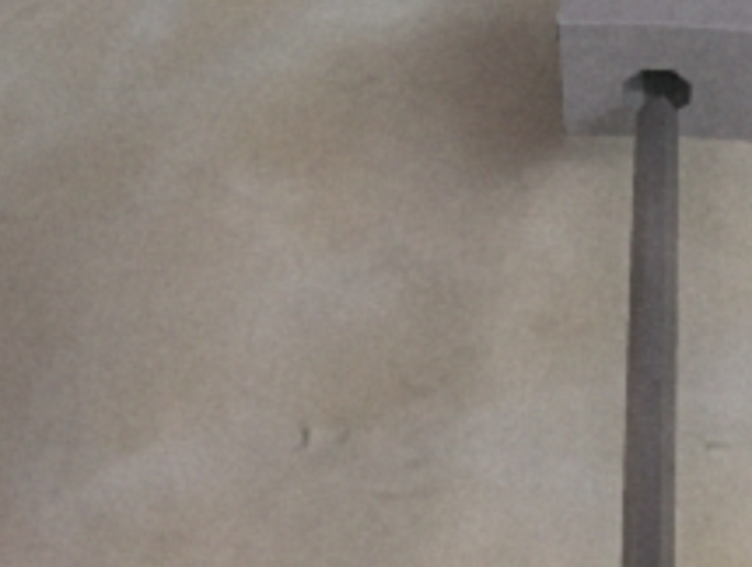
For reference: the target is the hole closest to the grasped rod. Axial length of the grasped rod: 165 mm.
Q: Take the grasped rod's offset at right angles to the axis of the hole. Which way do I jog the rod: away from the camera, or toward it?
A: away
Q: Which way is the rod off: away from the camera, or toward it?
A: toward
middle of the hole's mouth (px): x=656, y=92
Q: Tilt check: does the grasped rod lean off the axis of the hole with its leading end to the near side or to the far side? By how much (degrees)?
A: far side, 1°
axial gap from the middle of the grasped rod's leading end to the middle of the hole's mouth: 4 mm
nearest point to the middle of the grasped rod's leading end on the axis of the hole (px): x=656, y=109
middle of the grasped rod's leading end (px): x=657, y=99
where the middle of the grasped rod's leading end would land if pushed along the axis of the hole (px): x=657, y=82
